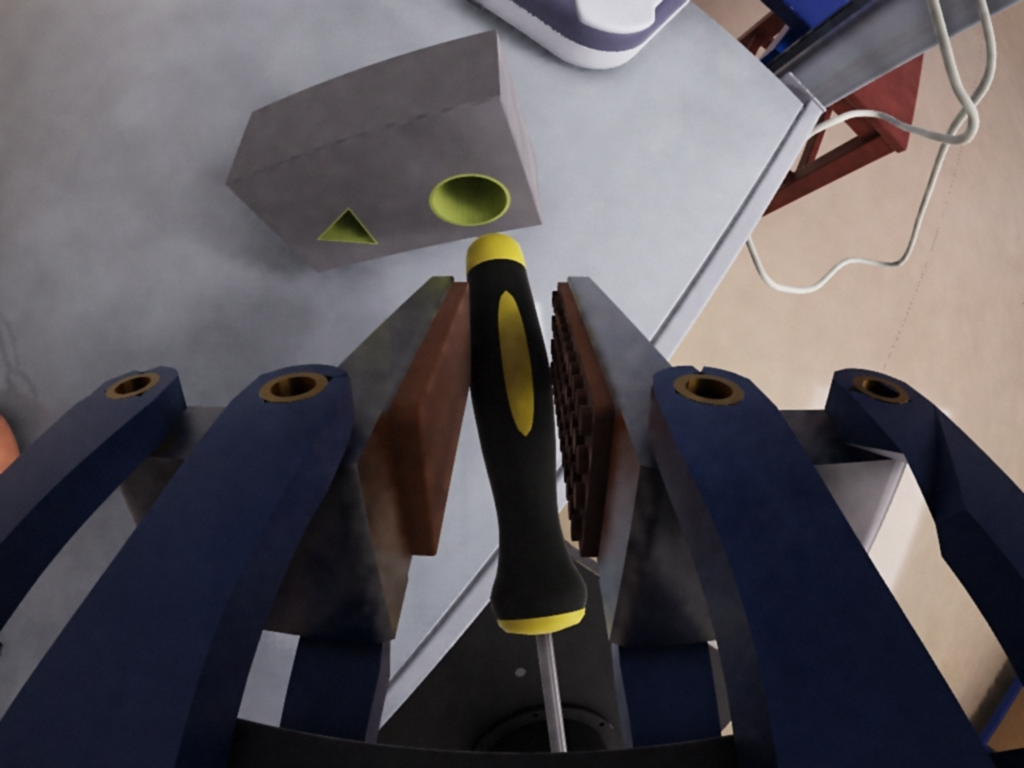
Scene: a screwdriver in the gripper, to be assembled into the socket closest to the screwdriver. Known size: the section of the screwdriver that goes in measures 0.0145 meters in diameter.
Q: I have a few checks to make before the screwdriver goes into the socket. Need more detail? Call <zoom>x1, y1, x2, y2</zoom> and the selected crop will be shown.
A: <zoom>290, 90, 670, 470</zoom>
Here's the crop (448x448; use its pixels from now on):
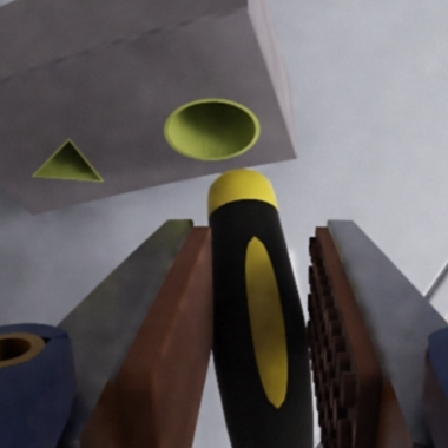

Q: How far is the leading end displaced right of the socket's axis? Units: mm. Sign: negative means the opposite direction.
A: 5

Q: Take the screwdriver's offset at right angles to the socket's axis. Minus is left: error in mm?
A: 5 mm

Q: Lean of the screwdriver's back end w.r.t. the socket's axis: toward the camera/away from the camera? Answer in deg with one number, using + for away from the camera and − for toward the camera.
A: -1

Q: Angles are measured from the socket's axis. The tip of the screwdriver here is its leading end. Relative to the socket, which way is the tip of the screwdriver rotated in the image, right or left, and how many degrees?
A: Left, 4 degrees

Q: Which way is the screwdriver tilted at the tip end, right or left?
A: Left

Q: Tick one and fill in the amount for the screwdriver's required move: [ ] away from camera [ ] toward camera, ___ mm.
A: Toward camera, 5 mm
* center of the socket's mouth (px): (212, 131)
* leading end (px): (238, 180)
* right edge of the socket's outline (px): (255, 130)
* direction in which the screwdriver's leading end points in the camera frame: [-0.12, -0.93, 0.35]
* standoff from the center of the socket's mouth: 9 mm
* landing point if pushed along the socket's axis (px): (237, 146)
